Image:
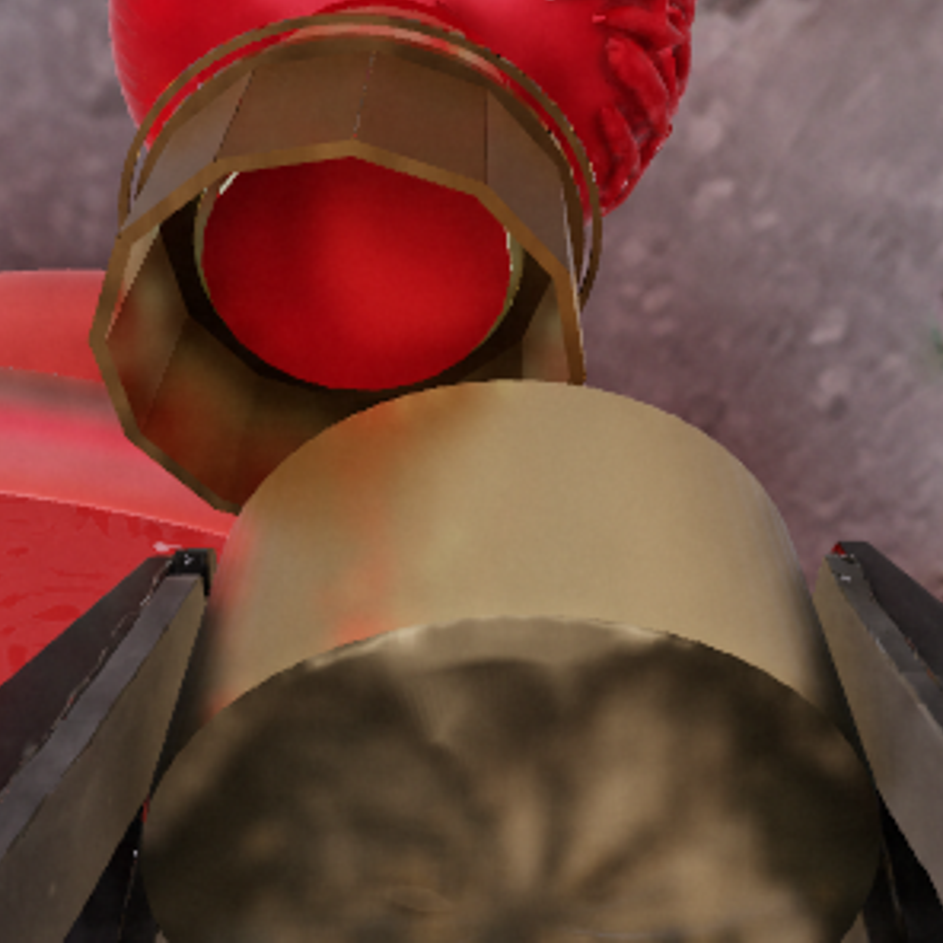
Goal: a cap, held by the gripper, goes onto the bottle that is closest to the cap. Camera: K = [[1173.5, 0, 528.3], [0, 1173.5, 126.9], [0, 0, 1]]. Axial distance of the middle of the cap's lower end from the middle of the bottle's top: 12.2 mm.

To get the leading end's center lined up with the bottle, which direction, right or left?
left
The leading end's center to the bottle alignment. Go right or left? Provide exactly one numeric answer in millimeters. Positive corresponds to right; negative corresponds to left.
-15
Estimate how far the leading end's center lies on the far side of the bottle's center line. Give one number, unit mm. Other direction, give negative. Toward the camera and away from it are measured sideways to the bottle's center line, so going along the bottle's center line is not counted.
15
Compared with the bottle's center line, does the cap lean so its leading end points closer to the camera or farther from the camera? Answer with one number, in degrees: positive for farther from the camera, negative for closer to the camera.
1
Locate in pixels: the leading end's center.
(508, 609)
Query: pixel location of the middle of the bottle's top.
(342, 359)
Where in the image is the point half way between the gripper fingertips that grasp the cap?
(512, 612)
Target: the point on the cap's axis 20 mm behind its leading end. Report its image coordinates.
(513, 850)
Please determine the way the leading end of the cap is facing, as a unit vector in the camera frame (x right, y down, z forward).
[-0.03, -0.44, 0.90]
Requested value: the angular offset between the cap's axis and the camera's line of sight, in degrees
48°
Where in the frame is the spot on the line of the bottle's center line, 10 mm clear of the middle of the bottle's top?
(326, 440)
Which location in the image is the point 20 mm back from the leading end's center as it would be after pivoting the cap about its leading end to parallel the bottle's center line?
(511, 852)
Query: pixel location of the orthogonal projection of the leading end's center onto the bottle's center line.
(323, 459)
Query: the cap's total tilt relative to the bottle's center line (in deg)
1°
